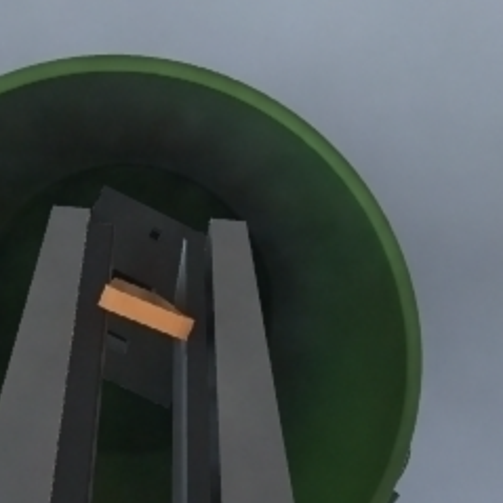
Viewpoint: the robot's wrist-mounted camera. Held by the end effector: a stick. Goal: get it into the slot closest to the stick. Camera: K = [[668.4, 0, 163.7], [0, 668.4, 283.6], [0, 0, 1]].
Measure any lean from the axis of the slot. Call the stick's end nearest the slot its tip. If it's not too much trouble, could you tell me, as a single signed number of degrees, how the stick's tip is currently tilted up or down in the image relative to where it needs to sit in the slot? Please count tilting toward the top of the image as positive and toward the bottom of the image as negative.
-2°
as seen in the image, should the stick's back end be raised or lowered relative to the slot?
it should be lowered.
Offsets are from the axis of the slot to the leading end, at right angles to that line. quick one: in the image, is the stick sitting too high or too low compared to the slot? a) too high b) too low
b
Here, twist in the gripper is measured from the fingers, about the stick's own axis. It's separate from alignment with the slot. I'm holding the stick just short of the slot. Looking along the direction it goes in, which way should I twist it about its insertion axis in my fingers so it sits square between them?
Counterclockwise
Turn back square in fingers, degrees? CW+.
-18°
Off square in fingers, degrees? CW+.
+18°
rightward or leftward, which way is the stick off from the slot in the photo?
rightward
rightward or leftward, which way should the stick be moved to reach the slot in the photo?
leftward
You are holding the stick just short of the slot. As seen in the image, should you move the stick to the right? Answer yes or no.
No
